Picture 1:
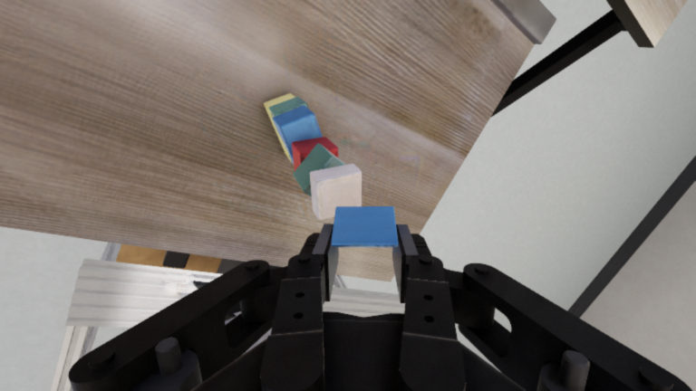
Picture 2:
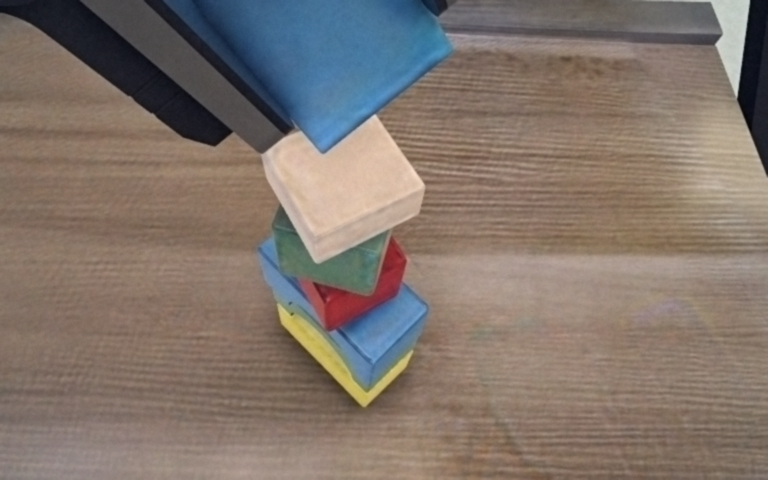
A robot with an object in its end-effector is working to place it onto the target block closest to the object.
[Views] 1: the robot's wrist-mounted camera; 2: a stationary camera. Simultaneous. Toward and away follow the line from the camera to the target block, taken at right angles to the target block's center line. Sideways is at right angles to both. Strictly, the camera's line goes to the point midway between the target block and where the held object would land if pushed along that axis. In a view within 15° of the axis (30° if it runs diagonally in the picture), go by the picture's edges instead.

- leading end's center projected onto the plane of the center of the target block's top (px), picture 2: (342, 164)
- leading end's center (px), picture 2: (345, 49)
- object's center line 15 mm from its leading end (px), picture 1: (365, 245)
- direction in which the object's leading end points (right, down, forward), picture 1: [0.06, -0.56, 0.83]
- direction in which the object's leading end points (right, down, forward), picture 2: [0.26, 0.16, 0.95]
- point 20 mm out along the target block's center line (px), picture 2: (344, 109)
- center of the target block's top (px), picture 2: (343, 165)
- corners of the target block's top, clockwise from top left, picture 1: (315, 180), (362, 171), (362, 210), (318, 221)
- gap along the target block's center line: 36 mm
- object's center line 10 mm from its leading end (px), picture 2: (325, 20)
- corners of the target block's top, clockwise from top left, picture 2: (257, 145), (368, 100), (428, 184), (314, 239)
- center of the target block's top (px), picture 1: (340, 196)
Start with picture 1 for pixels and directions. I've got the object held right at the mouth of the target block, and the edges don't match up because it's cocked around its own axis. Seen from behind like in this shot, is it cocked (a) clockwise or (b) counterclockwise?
b
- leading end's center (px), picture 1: (365, 226)
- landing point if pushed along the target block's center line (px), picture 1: (340, 196)
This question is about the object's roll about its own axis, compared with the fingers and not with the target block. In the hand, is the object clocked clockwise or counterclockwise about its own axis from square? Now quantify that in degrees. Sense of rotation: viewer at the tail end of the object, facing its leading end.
1° counterclockwise
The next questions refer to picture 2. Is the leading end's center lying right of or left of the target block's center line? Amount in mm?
0 mm
